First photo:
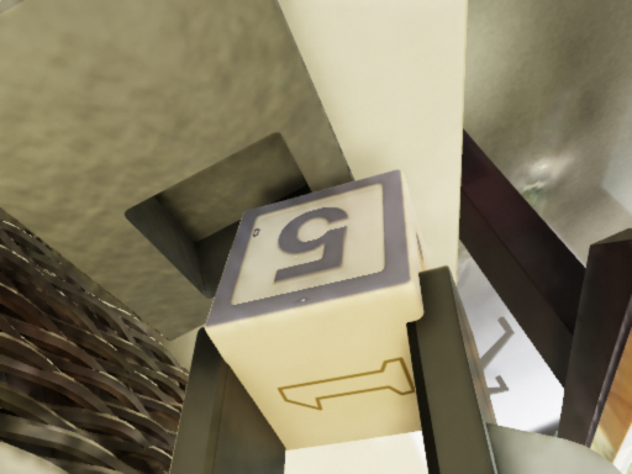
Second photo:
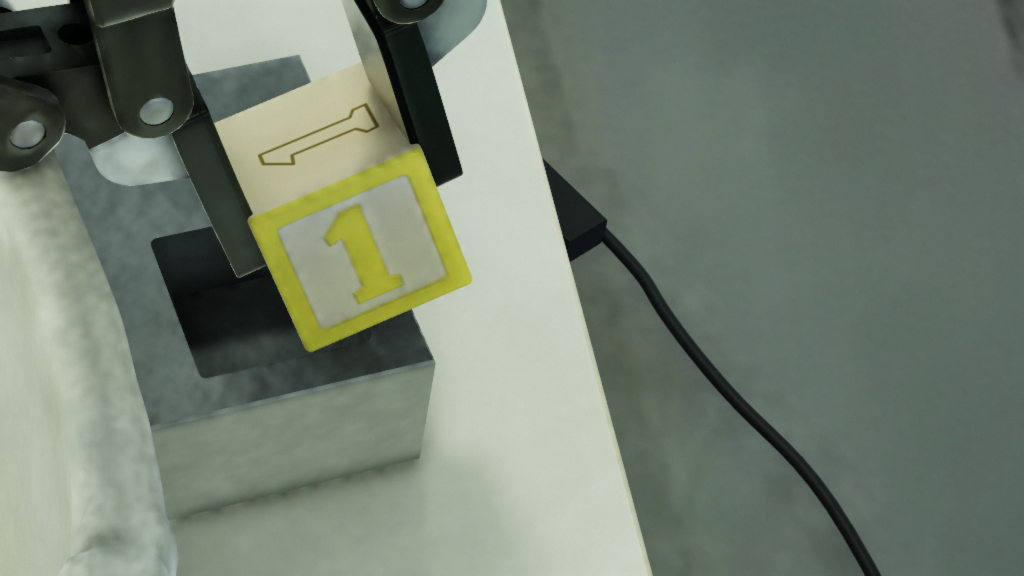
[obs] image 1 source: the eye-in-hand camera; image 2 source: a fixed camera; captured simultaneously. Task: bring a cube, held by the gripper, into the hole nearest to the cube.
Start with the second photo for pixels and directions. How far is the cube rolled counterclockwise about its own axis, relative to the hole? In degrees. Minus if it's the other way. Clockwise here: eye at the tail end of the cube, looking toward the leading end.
-2
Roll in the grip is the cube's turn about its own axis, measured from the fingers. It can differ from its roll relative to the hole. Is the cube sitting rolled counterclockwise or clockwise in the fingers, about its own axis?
Clockwise
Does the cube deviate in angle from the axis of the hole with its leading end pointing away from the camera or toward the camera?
Toward
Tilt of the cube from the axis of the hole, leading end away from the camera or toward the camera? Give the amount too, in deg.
Toward, 11°
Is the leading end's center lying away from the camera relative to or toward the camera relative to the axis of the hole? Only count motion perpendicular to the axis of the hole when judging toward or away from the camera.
Toward
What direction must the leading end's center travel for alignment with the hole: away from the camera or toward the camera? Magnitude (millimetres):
Away, 2.2 mm
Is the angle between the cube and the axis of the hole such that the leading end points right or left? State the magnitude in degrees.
Right, 23°
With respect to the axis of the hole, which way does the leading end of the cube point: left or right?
Right
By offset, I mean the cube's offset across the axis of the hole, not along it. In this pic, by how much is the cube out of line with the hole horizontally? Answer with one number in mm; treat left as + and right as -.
-18.1 mm
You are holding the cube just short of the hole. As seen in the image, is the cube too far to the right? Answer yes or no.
Yes
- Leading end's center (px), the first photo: [345, 254]
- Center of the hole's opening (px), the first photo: [239, 225]
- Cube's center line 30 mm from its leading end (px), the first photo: [339, 377]
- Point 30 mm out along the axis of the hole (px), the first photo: [280, 352]
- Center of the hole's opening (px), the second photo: [260, 289]
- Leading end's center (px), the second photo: [368, 269]
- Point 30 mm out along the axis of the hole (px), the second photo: [269, 176]
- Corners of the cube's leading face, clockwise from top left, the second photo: [266, 255], [425, 187], [476, 284], [308, 356]
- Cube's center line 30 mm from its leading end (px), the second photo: [313, 134]
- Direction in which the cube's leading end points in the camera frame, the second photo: [0.26, 0.73, 0.63]
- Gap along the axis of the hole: 11.1 mm
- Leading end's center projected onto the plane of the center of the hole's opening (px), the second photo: [363, 309]
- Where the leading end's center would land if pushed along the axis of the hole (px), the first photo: [326, 216]
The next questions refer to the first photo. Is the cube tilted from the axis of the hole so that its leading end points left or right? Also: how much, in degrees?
Right, 19°
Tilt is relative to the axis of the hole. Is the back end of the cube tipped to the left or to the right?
left
